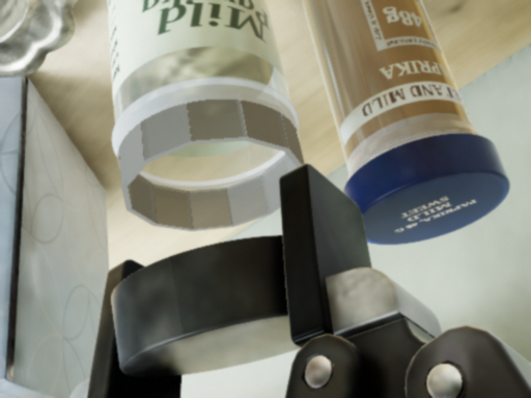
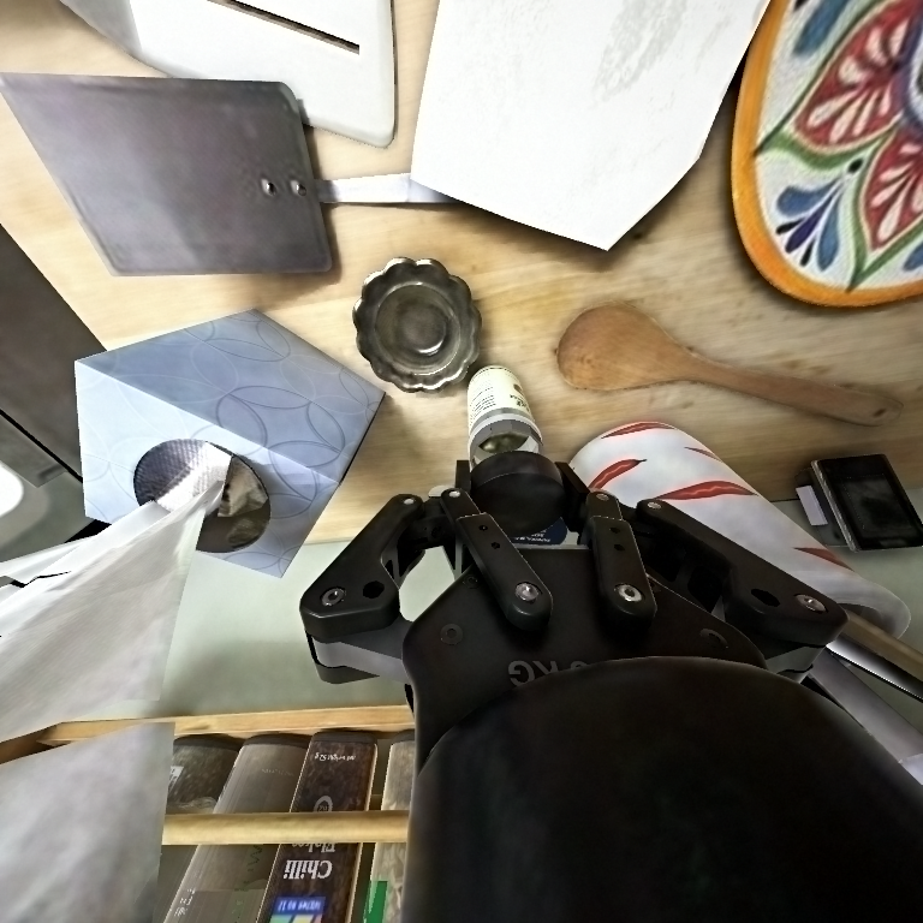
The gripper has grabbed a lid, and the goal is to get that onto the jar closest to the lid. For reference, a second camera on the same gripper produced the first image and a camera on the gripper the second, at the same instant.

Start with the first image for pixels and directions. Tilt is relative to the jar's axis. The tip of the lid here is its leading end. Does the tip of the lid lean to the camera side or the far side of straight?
It leans to the camera side, by 3°.
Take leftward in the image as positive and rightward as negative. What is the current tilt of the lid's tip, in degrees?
3°
